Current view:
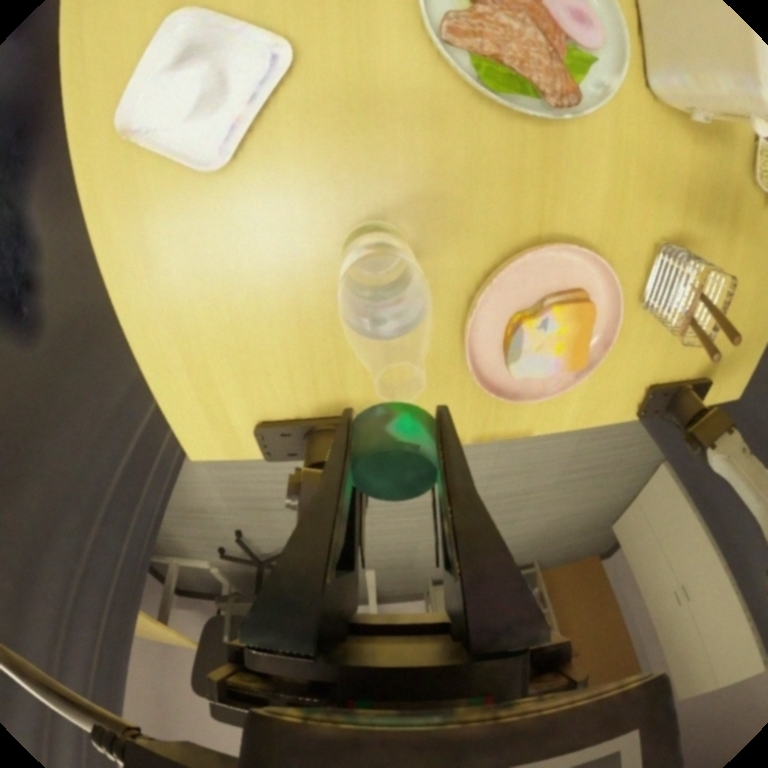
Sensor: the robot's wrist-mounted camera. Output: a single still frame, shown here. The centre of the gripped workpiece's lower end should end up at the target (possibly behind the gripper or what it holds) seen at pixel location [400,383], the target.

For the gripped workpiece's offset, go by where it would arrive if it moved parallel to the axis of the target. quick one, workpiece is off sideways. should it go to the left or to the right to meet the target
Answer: to the right
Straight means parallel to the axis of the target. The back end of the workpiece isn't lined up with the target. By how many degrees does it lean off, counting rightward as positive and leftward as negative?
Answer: -5°
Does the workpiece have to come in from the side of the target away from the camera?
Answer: No
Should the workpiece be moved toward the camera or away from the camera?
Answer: away from the camera
